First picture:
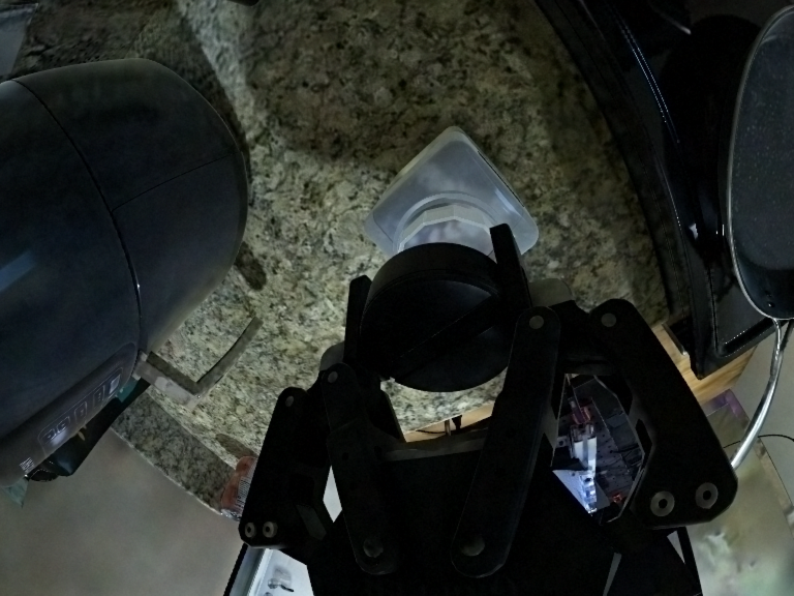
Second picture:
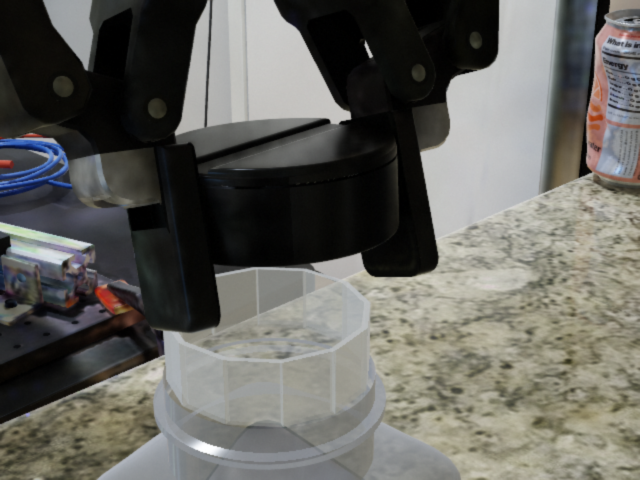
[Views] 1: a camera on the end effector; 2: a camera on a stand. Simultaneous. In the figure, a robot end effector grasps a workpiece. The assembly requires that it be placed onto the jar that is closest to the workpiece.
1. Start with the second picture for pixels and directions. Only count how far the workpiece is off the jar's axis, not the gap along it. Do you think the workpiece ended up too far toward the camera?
No
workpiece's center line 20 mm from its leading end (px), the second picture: (274, 142)
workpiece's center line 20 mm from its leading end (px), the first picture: (440, 344)
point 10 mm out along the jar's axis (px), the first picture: (452, 284)
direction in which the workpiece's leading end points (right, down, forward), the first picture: [0.10, -0.61, 0.78]
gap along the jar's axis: 17.5 mm
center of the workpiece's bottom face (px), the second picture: (280, 230)
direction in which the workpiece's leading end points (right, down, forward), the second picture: [0.05, 0.95, 0.30]
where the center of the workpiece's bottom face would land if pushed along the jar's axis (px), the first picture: (442, 282)
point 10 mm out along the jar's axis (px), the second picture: (266, 270)

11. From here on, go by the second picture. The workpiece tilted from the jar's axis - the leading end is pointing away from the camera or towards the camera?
towards
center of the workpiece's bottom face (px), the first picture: (440, 305)
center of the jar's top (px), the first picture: (452, 272)
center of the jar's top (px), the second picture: (267, 310)
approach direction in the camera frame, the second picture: [0.00, 0.92, 0.40]
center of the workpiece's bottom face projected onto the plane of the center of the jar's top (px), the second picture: (281, 299)

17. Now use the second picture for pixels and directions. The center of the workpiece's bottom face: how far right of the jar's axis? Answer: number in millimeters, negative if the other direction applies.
3.2

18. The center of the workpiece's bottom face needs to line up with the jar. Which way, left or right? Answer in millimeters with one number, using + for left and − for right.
3.2

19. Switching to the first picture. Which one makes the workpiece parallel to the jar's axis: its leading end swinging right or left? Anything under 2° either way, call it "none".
none

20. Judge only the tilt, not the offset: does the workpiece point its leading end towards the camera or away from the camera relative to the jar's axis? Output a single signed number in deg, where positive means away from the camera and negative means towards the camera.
-7
